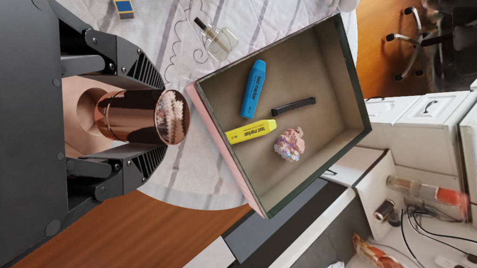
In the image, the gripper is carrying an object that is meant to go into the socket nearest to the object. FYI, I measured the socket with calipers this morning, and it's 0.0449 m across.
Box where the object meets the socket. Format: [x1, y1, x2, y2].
[0, 0, 250, 250]
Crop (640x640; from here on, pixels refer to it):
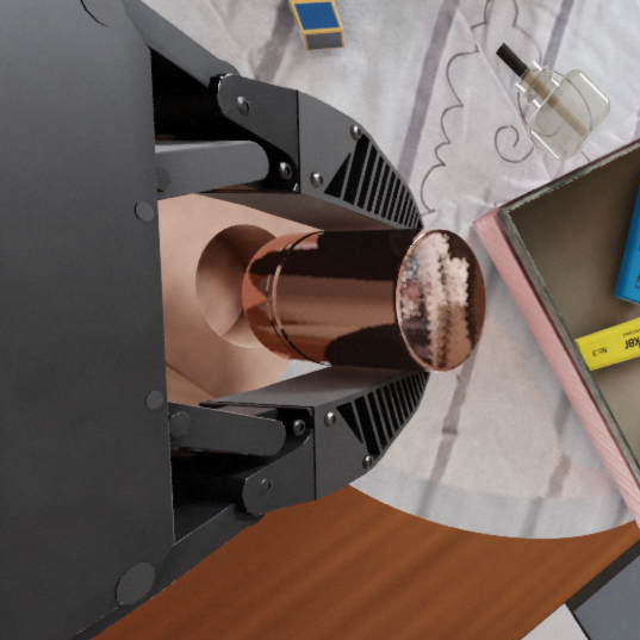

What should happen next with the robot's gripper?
Swing the object's back end 11° away from the camera, pivoting on its leading end. Move the object 3.3 mm up in the image and 13.9 mm away from the camera. Then push it straight in.
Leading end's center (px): (304, 298)
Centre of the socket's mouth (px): (253, 286)
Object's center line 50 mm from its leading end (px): (428, 300)
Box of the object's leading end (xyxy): [239, 233, 355, 361]
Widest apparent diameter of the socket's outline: 123 px
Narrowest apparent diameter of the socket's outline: 102 px
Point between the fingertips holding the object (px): (396, 300)
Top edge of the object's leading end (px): (303, 233)
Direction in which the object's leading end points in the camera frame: [-0.95, -0.04, 0.32]
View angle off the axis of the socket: 47°
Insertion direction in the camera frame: [-0.99, -0.05, 0.13]
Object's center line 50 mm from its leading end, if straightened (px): (445, 304)
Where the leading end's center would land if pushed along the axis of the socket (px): (219, 294)
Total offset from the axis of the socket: 14.3 mm
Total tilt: 11°
